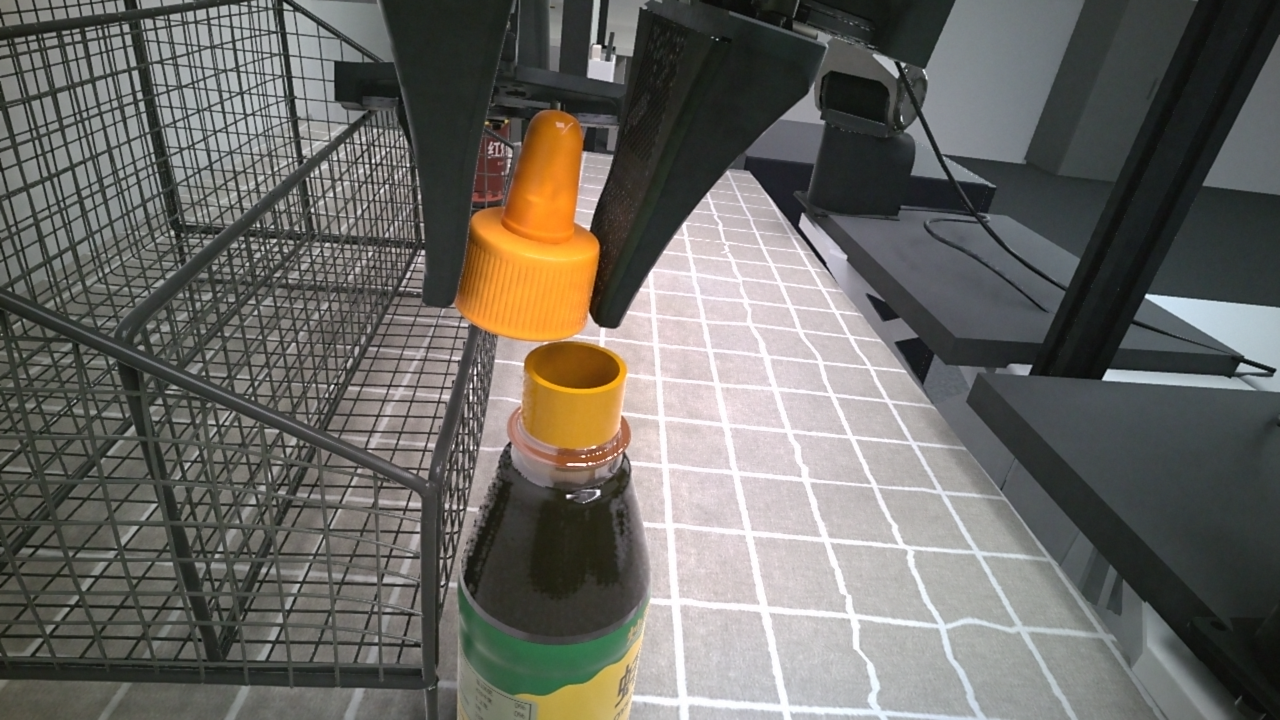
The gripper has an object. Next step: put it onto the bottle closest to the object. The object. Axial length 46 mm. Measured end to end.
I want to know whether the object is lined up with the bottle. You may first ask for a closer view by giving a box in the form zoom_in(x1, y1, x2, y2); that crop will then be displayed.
zoom_in(240, 0, 710, 470)
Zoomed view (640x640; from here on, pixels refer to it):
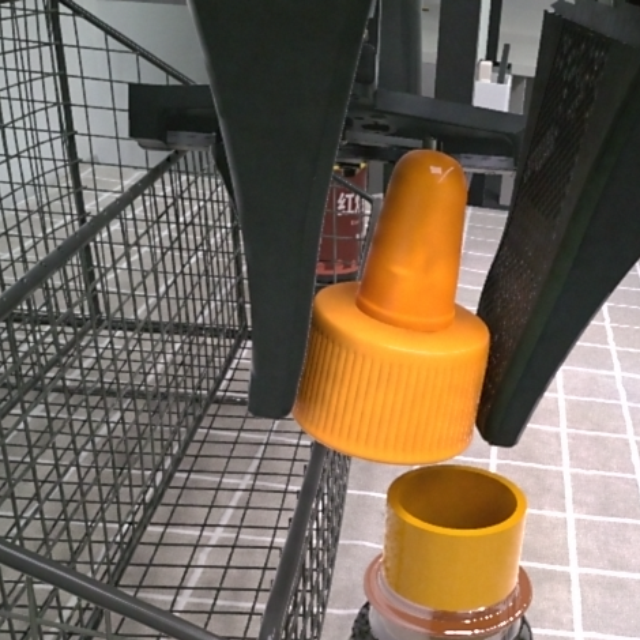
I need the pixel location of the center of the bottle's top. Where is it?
(457, 497)
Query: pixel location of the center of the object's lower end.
(383, 419)
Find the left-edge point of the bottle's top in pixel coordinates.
(386, 492)
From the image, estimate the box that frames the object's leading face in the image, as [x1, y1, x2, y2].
[289, 378, 472, 467]
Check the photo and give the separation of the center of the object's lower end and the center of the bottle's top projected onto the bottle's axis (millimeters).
12.5 mm
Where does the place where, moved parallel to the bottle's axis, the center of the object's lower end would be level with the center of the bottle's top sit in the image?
(379, 482)
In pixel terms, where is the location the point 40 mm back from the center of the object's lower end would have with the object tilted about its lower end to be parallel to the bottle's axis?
(395, 185)
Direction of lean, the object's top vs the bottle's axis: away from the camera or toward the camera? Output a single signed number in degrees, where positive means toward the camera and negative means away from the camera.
0.8
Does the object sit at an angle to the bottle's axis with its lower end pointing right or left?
left
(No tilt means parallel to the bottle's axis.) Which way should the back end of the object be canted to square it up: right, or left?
It should be canted left.
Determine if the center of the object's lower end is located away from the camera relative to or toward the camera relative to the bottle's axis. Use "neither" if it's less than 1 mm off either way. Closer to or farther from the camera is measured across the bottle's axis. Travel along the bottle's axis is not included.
away
